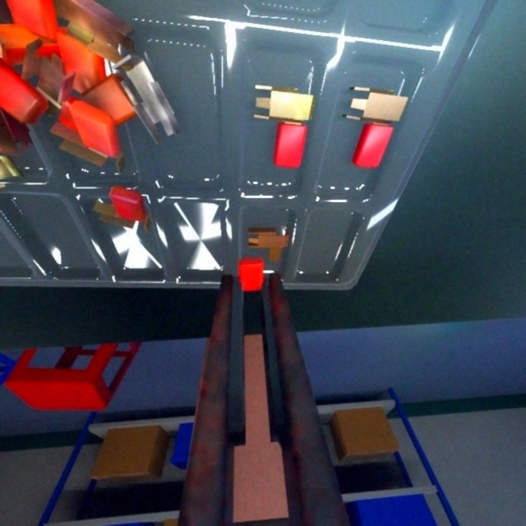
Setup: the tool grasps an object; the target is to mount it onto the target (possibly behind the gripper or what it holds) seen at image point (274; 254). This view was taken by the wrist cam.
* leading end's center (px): (250, 271)
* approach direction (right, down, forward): [-0.07, -0.63, 0.77]
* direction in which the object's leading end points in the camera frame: [-0.08, -0.53, 0.84]
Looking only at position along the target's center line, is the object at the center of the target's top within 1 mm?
no
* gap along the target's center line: 14 mm
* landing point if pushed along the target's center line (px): (250, 248)
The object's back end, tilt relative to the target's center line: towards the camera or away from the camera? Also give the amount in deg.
towards, 7°
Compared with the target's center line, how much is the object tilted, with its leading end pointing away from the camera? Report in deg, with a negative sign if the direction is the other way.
7
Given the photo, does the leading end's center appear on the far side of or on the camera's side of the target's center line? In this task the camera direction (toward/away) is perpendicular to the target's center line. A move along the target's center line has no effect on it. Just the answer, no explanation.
camera's side
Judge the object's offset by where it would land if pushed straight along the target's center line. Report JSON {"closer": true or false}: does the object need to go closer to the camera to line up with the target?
{"closer": false}
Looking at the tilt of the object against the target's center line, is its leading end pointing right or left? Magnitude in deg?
left, 1°
